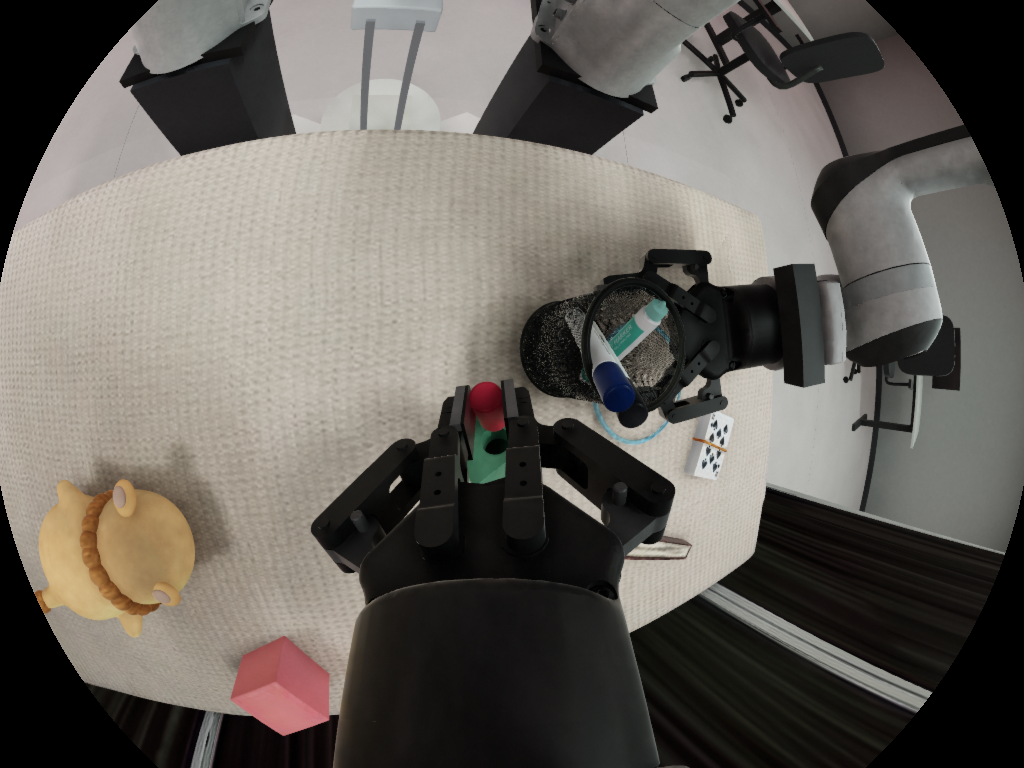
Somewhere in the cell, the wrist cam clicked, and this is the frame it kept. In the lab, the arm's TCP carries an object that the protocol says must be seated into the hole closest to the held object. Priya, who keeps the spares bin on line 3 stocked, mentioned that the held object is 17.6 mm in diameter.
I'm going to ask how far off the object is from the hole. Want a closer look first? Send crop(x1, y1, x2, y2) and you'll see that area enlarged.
crop(430, 370, 550, 490)
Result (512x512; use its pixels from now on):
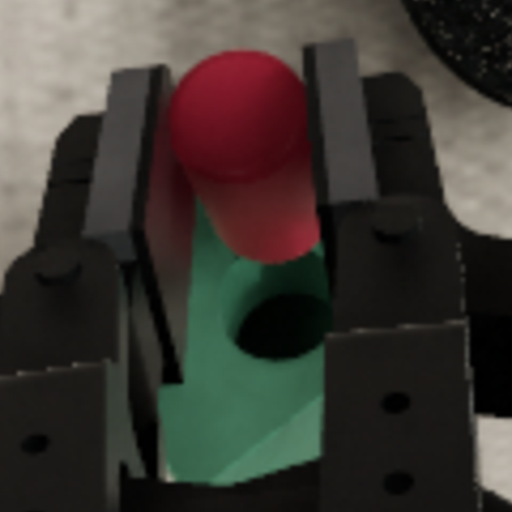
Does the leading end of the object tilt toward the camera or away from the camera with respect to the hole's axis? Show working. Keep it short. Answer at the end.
If it were straight, the object would be seen about 25° from end-on
It's seen about 21° from end-on
Its tail end leans 25 - 21 = 4° toward the camera, so its leading end points away from the camera
Answer: Away
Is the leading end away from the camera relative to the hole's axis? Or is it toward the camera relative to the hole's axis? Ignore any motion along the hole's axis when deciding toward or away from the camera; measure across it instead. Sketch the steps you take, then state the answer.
Leading end at (273,206), hole at (279,301)
Gap along the axis ≈ 13.4 mm
Pushed straight in, it lands at (283,243)
Its miss has a component of 54.5 px away from the camera
Scale that way ≈ 6.28 px/mm
Offset = 54.5 / 6.28 = 8.7 mm
Answer: Away
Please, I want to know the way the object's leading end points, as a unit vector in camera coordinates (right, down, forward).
[0.09, 0.42, 0.90]
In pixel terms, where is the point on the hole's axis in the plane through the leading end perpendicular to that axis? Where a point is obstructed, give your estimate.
(269,267)
